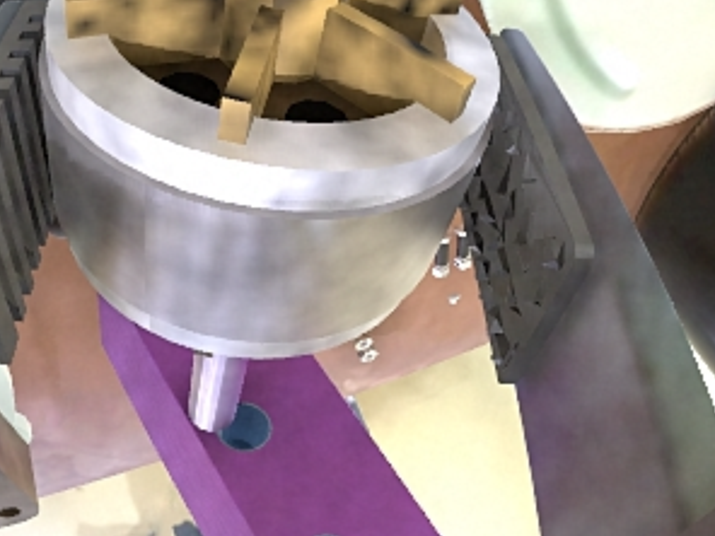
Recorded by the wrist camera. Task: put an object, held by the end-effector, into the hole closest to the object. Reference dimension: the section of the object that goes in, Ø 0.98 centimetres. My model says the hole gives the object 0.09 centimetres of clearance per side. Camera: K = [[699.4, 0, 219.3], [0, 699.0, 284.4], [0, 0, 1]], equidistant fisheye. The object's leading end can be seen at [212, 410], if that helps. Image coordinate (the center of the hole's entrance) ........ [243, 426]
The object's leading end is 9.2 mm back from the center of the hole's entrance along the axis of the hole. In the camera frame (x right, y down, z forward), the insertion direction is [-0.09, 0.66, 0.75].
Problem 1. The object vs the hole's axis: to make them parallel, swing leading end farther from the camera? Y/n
No

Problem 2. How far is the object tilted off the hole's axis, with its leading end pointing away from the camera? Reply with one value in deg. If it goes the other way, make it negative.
3.8

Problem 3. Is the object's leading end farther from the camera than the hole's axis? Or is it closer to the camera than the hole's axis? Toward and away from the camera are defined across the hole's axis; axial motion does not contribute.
Closer

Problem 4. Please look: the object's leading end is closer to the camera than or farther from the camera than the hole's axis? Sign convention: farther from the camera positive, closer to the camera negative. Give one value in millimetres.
-2.9

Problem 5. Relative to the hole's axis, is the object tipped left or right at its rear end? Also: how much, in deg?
Right, 0.6°

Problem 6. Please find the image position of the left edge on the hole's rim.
[217, 421]

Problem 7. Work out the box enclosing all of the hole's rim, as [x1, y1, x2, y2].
[217, 404, 269, 449]

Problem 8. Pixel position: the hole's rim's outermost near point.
[239, 449]

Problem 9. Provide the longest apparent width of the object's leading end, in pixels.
47 px

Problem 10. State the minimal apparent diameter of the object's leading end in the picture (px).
41 px

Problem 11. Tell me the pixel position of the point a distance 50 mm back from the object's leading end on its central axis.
[237, 260]

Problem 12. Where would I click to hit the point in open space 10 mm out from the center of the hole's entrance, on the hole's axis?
[248, 403]

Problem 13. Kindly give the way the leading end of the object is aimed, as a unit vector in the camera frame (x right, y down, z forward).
[-0.09, 0.60, 0.79]

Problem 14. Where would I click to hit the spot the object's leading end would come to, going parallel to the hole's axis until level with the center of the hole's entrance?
[208, 431]

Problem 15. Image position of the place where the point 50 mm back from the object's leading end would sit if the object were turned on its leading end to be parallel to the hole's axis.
[237, 244]
